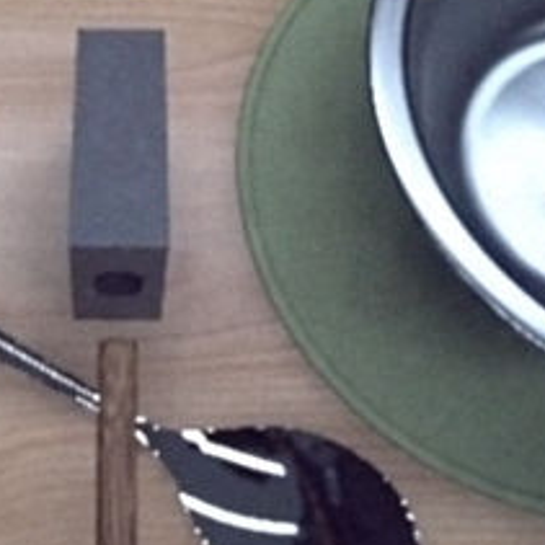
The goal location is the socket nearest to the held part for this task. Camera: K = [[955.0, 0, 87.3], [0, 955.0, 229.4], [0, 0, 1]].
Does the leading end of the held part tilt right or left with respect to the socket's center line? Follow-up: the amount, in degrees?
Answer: 0 degrees
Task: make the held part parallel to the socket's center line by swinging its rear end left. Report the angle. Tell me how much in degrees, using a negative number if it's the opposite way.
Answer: 0
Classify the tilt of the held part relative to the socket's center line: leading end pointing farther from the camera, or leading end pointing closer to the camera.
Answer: closer
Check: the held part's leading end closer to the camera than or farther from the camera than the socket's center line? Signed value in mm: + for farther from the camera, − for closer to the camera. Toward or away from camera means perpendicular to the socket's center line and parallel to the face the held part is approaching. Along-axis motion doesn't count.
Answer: +3.3
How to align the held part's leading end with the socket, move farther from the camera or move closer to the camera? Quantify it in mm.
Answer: 3.3 mm closer
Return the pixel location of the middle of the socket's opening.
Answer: (118, 284)
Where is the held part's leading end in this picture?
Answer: (117, 342)
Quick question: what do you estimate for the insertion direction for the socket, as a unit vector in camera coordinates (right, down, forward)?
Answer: [0.03, -0.84, 0.54]
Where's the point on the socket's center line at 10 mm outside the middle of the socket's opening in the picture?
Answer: (117, 332)
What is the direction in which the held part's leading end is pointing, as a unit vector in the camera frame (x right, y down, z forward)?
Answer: [0.02, -0.89, 0.45]
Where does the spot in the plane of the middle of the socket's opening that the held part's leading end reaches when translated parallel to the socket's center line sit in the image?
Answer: (118, 292)
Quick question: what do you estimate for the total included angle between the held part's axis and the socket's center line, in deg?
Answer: 6
